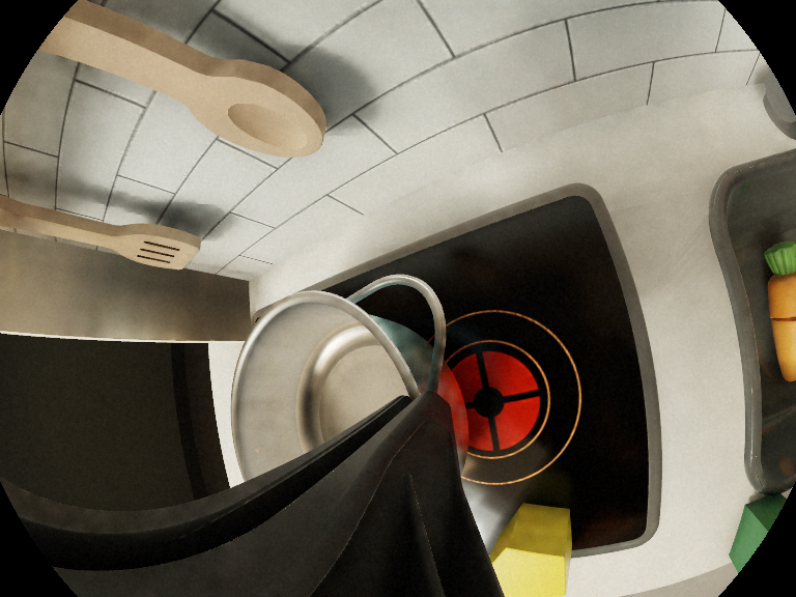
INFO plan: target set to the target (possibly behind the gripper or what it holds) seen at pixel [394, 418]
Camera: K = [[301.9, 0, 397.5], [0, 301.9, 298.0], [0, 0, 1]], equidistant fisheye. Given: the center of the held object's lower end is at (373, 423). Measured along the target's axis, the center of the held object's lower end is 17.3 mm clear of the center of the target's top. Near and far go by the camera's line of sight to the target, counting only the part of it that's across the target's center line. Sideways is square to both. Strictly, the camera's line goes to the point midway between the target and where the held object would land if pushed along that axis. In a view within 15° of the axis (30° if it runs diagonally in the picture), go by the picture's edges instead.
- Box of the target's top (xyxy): [254, 190, 645, 537]
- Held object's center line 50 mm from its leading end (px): (300, 438)
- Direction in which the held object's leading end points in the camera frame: [0.54, 0.18, 0.82]
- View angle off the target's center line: 34.9 degrees
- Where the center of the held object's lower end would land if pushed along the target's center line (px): (391, 416)
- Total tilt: 4.1 degrees
